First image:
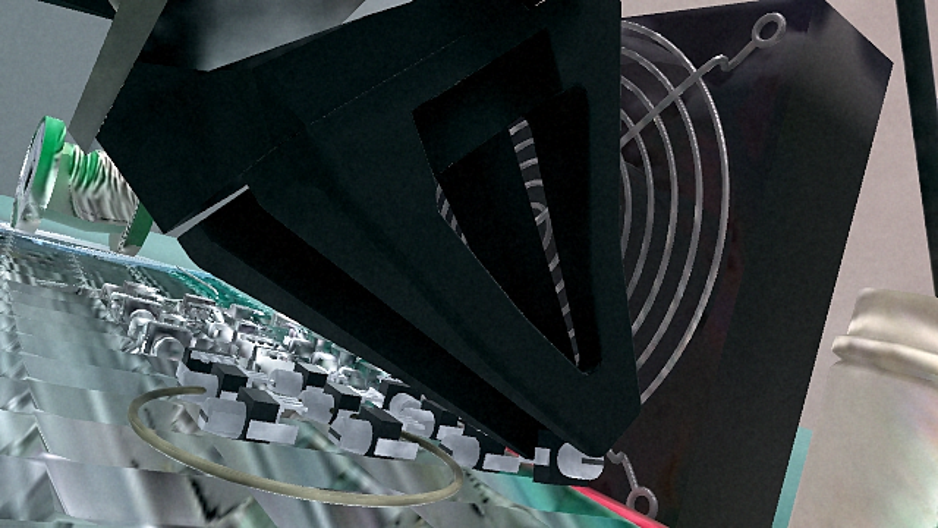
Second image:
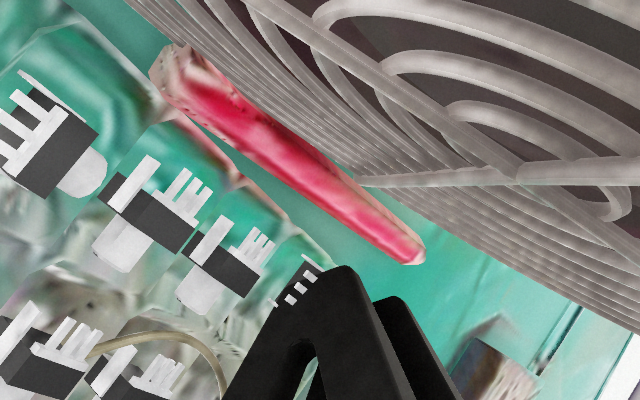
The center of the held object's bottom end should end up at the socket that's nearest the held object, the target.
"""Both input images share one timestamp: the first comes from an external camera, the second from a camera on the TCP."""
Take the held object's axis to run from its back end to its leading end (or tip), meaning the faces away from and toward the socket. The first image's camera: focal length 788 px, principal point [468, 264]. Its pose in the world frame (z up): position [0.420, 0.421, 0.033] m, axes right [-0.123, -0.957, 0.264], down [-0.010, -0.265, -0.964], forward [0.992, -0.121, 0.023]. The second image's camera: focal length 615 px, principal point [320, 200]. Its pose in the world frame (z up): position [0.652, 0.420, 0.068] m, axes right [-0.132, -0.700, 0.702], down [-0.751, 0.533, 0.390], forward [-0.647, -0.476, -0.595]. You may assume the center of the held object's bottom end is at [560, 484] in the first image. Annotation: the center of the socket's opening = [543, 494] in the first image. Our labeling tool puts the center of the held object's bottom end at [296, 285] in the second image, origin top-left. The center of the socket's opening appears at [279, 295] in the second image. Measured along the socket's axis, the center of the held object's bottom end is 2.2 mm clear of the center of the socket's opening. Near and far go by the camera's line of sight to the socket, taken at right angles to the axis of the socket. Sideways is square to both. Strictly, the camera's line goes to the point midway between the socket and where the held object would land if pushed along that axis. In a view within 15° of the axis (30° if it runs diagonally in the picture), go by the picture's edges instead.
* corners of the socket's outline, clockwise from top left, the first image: [467, 471], [563, 483], [622, 519], [520, 508]
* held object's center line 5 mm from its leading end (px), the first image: [562, 457]
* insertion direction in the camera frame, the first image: [-0.26, 0.96, -0.02]
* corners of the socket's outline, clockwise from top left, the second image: [295, 227], [332, 265], [265, 358], [217, 330]
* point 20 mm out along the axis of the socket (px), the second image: [355, 351]
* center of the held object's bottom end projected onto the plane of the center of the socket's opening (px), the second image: [289, 280]
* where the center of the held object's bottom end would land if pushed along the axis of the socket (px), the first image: [557, 495]
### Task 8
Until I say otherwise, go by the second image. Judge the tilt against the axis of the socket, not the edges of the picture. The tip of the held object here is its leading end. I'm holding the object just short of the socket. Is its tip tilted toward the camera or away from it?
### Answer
Away from the camera.
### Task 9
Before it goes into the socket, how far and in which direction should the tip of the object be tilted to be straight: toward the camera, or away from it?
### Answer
15° toward the camera
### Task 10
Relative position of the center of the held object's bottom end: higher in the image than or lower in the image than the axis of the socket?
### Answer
higher
